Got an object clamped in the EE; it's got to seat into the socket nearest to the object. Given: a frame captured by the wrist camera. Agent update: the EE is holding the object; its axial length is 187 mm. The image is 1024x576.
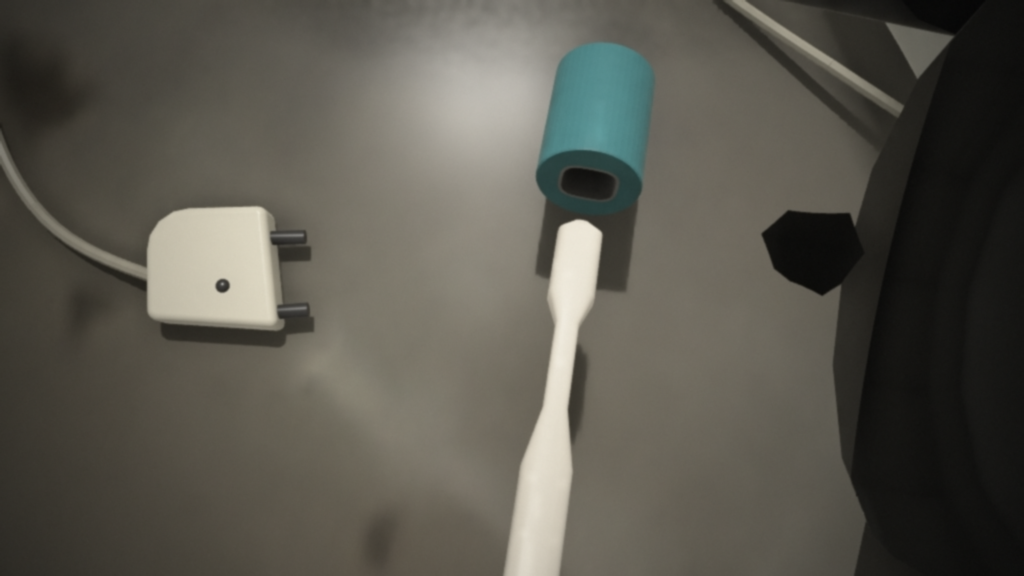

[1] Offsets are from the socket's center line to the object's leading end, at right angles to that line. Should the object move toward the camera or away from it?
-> away
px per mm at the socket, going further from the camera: 2.1

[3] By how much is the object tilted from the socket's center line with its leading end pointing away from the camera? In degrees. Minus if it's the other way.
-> 3

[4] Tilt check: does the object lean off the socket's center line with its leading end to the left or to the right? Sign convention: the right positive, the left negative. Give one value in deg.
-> -1

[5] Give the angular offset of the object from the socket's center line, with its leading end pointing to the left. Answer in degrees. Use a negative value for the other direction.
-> 1
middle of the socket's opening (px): (588, 184)
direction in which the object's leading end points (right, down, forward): [0.16, -0.84, 0.52]
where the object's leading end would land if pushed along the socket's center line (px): (589, 173)
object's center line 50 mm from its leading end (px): (557, 390)
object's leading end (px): (581, 224)
